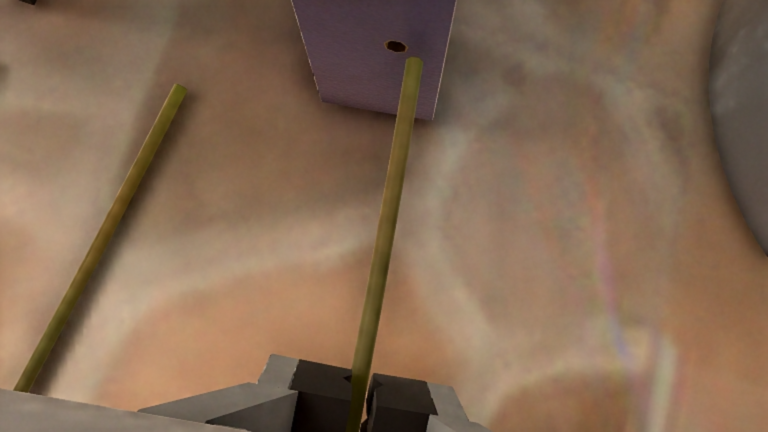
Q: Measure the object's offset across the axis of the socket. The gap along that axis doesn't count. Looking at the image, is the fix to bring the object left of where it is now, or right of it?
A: The fix is to bring it left.
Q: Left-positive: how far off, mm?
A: -5 mm
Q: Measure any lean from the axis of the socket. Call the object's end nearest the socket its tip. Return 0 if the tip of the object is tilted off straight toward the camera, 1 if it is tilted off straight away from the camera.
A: 1
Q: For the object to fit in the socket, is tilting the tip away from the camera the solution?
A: No
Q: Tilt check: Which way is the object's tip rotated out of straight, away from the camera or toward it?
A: The tip is rotated 5° away from the camera.
